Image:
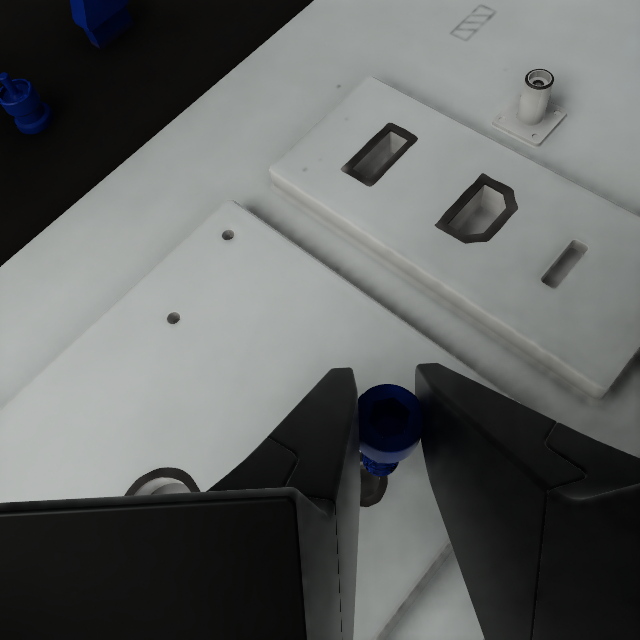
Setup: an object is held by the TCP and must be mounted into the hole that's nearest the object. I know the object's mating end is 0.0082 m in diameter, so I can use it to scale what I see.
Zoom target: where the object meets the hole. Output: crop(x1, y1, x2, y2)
crop(290, 350, 440, 500)
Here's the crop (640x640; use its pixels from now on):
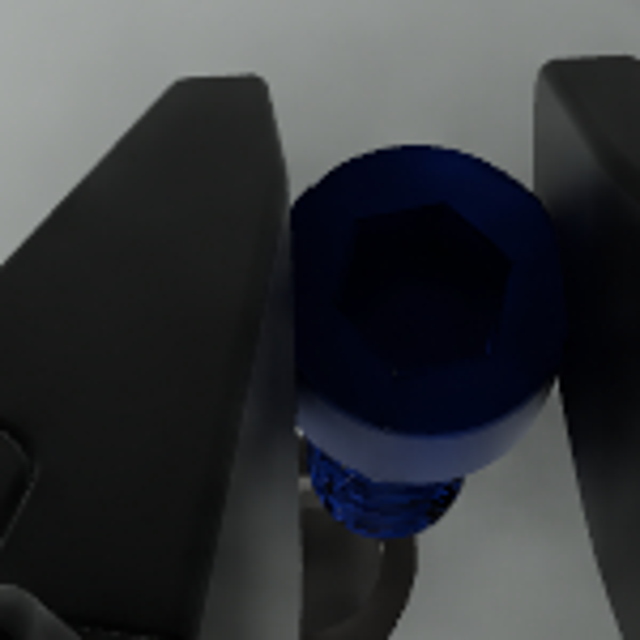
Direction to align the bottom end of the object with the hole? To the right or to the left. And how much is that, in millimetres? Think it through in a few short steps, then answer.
Leading end at [384, 458], hole at [303, 551]
Gap along the axis ≈ 13.5 mm
Pushed straight in, it lands at [393, 514]
Its miss has a component of 91.2 px to the right
Scale that way ≈ 17.9 px/mm
Offset = 91.2 / 17.9 = 5.1 mm
Final answer: 5.1 mm left
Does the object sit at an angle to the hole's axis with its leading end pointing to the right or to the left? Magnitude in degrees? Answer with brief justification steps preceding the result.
Leading end at [384, 458]
20 mm back along its center line: [409, 343]
If it were straight, that would be at [369, 353]
The difference has a component of 40.3 px to the right
At about 22.68 px/mm, that's 40.3 / 22.68 = 1.8 mm
Its top leans asin(1.8 / 20) = 5° that way, so its leading end points to the left
Final answer: 5° left
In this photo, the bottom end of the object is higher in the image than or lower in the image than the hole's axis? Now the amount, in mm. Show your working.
Leading end at [384, 458], hole at [303, 551]
Gap along the axis ≈ 13.5 mm
Pushed straight in, it lands at [393, 514]
Its miss has a component of 34.5 px toward the top of the picture
Scale that way ≈ 18.1 px/mm
Offset = 34.5 / 18.1 = 1.9 mm
Final answer: 1.9 mm higher
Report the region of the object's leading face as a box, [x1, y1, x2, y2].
[305, 380, 464, 539]
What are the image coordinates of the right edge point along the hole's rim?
[382, 549]
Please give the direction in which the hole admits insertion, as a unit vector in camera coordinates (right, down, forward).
[0.12, 0.44, 0.89]
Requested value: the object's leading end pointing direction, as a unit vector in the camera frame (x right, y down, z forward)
[0.04, 0.46, 0.89]
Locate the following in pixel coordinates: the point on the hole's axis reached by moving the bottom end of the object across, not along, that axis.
[286, 498]
